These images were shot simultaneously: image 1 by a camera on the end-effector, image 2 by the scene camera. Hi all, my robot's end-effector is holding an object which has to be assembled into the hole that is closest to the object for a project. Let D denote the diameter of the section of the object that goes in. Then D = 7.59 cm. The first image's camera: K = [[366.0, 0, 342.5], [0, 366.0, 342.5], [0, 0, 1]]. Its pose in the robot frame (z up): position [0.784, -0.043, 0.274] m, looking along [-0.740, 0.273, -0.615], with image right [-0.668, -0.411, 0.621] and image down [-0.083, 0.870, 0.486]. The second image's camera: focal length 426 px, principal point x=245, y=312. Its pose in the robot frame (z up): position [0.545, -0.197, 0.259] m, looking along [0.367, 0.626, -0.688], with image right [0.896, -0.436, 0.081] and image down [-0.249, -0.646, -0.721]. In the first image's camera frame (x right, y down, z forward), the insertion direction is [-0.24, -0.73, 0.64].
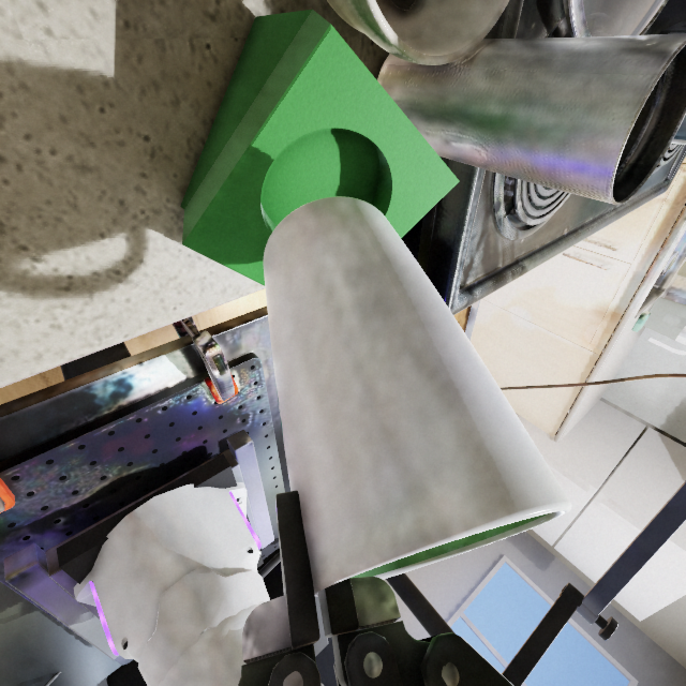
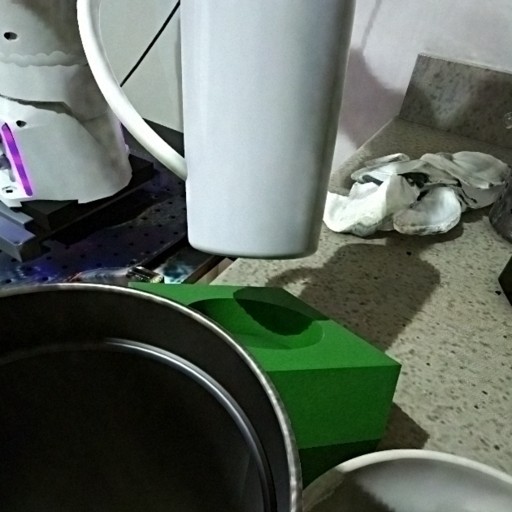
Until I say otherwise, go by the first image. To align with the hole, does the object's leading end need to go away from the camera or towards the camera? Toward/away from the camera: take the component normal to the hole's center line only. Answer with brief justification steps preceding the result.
The first image: leading end at x=328, y=254, hole at x=328, y=202
The second image: leading end at x=252, y=249, hole at x=253, y=319
Let g be the gap along the axis, d the offset away from the first image's camera, and s the offset to the right in the first image
s ≈ -11.5 mm
In the first image it looks 24.0 mm out along the axis: 0.5 g + 0.86 d + 0.04 s = 24.0
In the second image it looks 39.0 mm out along the axis: 0.95 g + 0.02 d - 0.31 s = 39.0
Solving: g = 37.2 mm, d = 6.8 mm
Final answer: Towards
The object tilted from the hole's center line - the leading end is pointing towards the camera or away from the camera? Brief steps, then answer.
Leading end at x=328, y=254
50 mm back along its center line: x=353, y=321
If it were straight, that would be at x=351, y=316
The difference has a component of 5.5 px away from the camera
At about 1.45 px/mm, that's 5.5 / 1.45 = 3.8 mm
Its tail end leans asin(3.8 / 50) = 4° that way, so its leading end points towards the camera
Final answer: Towards
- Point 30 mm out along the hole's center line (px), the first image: x=340, y=228
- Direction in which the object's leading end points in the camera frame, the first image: [-0.26, -0.78, 0.57]
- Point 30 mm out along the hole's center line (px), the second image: x=261, y=267
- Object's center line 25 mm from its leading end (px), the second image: x=255, y=203
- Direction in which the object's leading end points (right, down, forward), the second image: [-0.06, 0.96, 0.29]
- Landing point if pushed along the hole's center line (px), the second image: x=243, y=312
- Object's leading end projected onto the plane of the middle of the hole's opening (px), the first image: x=315, y=219
